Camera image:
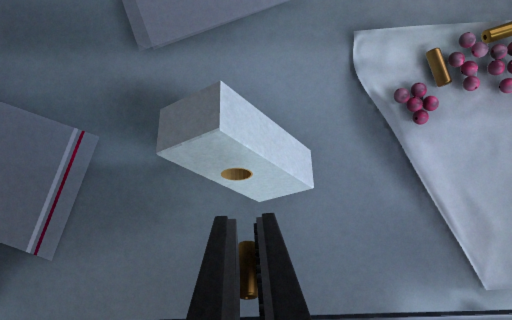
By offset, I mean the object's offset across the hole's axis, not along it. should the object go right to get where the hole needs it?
no

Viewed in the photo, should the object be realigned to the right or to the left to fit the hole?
Left

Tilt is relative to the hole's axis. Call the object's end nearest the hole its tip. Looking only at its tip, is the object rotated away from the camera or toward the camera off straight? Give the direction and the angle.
Away from the camera, 6.0°

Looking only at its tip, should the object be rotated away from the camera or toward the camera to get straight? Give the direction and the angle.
Toward the camera, 6.0°

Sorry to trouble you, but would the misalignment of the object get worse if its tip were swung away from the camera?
Yes

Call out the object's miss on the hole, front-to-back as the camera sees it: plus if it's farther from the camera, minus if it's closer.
+2.3 mm
